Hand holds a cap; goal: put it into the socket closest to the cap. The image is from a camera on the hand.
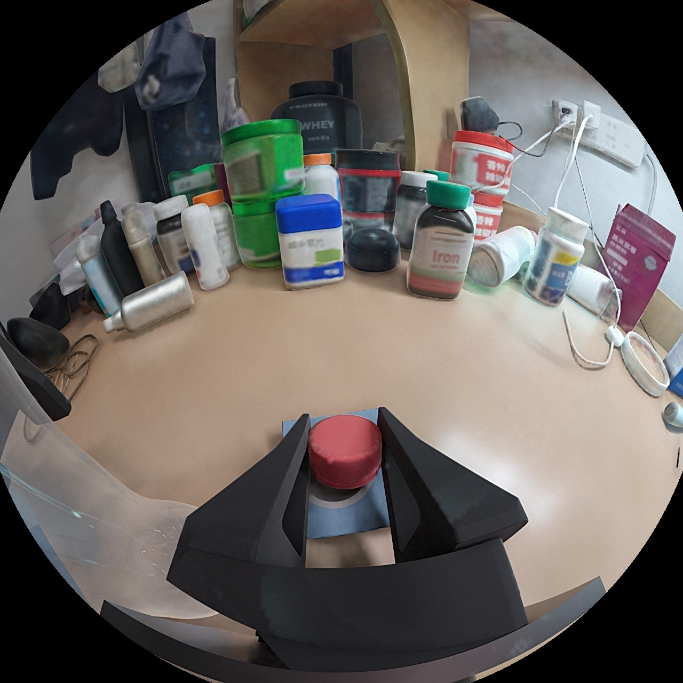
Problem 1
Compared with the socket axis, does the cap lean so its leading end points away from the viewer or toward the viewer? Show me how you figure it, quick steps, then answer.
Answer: If it were straight, the cap would be seen about 18° from end-on
It's seen about 44° from end-on
Its tail end leans 44 - 18 = 26° away from the viewer, so its leading end points toward the viewer
Answer: Toward

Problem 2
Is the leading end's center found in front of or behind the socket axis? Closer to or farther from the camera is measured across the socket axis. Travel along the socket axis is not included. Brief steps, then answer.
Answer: Leading end at (345, 462), socket at (333, 469)
Gap along the axis ≈ 12.1 mm
Pushed straight in, it lands at (346, 470)
Its miss has a component of 2.2 px toward the viewer
Scale that way ≈ 1.84 px/mm
Offset = 2.2 / 1.84 = 1.2 mm
Answer: In front

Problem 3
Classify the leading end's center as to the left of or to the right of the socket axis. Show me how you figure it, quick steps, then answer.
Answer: Leading end at (345, 462), socket at (333, 469)
Gap along the axis ≈ 12.1 mm
Pushed straight in, it lands at (346, 470)
Its miss has a component of 12.4 px to the right
Scale that way ≈ 2.01 px/mm
Offset = 12.4 / 2.01 = 6.2 mm
Answer: Right
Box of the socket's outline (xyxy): [300, 440, 367, 501]
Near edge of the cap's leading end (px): (351, 489)
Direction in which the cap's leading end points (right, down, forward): [0.03, 0.95, 0.32]
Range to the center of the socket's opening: 13.1 cm
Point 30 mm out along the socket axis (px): (328, 448)
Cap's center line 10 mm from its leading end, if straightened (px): (345, 455)
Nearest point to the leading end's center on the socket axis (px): (331, 462)
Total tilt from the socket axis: 26 degrees
